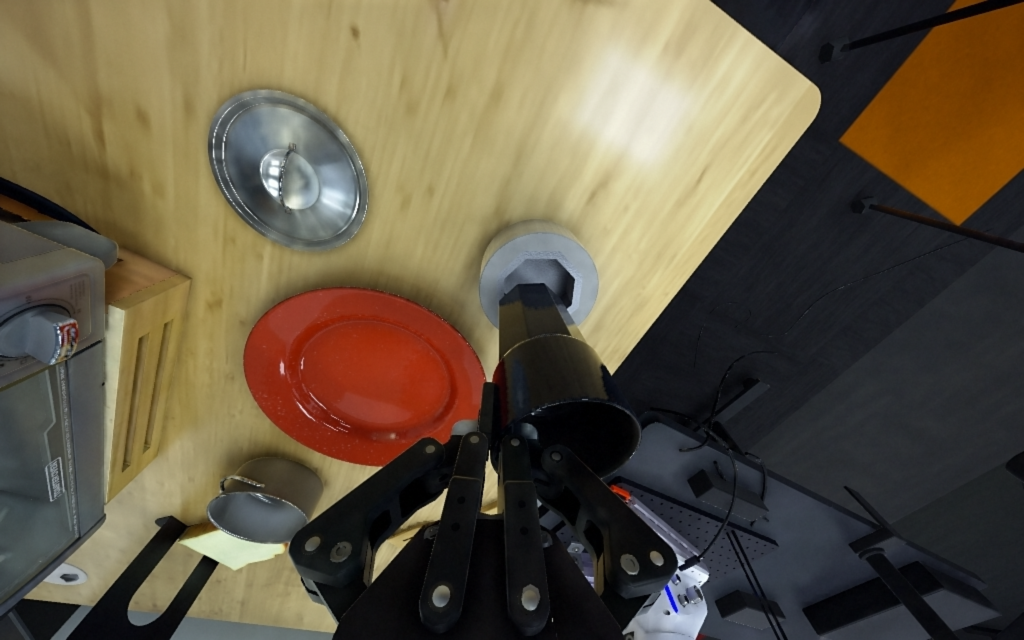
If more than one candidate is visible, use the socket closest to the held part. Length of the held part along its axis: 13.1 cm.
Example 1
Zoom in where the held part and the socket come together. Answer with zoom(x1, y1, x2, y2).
zoom(430, 190, 700, 460)
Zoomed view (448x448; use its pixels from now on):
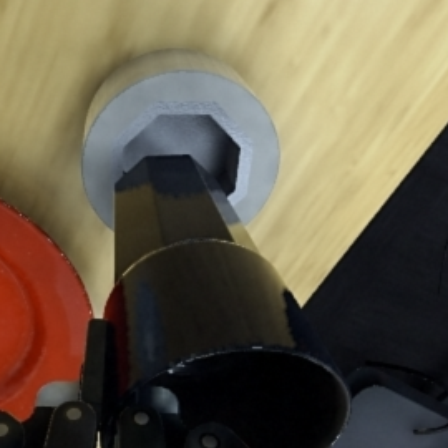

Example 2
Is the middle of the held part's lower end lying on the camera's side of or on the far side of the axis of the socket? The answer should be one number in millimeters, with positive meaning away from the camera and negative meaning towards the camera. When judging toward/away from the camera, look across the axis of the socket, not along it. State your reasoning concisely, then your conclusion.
Leading end at (164,199), socket at (180,169)
Gap along the axis ≈ 16.7 mm
Pushed straight in, it lands at (161,184)
Its miss has a component of 10.0 px away from the camera
Scale that way ≈ 1.7 px/mm
Offset = 10.0 / 1.7 = 5.9 mm
Answer: 5.9

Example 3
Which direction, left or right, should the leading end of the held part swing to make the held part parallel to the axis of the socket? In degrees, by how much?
2° right

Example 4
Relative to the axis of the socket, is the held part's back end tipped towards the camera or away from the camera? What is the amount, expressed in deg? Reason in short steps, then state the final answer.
Leading end at (164,199)
50 mm back along its center line: (181,262)
If it were straight, that would be at (174,255)
The difference has a component of 9.5 px away from the camera
At about 1.94 px/mm, that's 9.5 / 1.94 = 4.9 mm
Its back end leans asin(4.9 / 50) = 6° that way, so its leading end points towards the camera
Answer: 6° away

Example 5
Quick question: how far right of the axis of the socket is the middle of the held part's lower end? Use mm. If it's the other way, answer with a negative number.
-11.3
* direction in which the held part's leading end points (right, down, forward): [-0.10, -0.57, 0.82]
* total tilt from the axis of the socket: 6°
